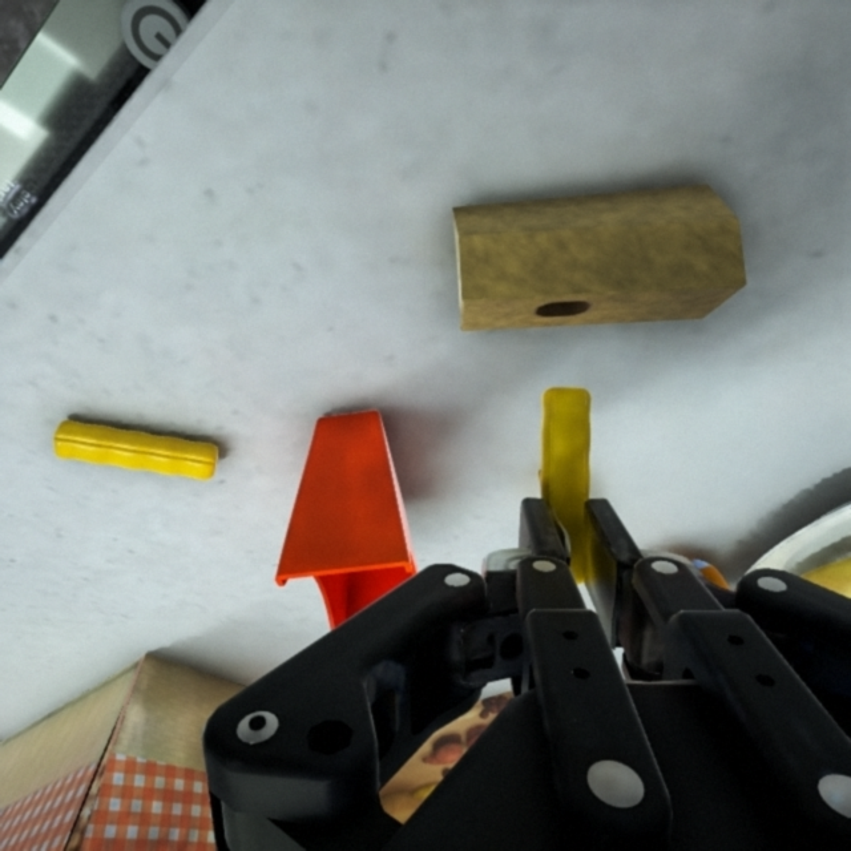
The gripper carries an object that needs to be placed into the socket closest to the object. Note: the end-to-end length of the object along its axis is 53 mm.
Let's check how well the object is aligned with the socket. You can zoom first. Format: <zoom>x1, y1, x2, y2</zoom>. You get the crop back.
<zoom>300, 220, 660, 580</zoom>
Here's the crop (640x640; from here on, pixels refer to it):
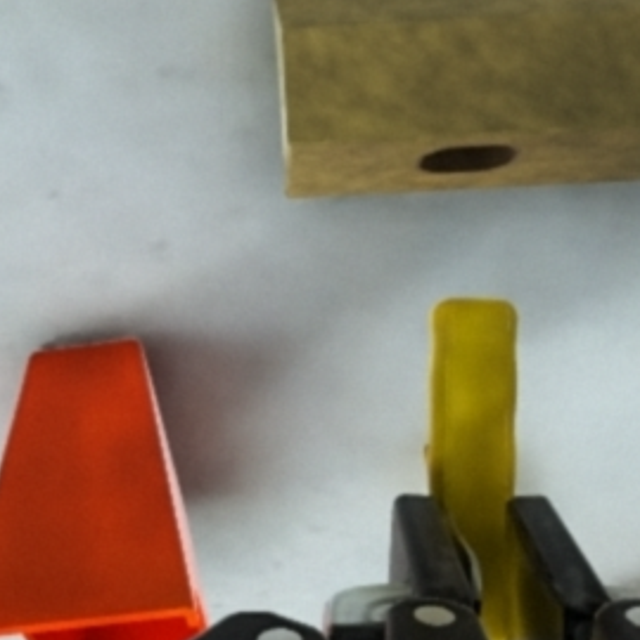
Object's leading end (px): (473, 299)

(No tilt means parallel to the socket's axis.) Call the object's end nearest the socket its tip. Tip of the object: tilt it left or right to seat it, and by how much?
Left by 5°

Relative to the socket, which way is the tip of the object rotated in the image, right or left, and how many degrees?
Right, 5 degrees
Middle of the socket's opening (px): (467, 159)
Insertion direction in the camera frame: [-0.04, -0.99, 0.14]
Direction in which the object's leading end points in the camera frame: [0.02, -1.00, 0.02]
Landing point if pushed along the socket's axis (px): (464, 176)

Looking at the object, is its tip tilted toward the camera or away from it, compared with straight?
toward

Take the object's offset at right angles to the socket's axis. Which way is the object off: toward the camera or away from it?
Away from the camera, 8 mm.

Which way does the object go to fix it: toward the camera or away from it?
Toward the camera, 8 mm.
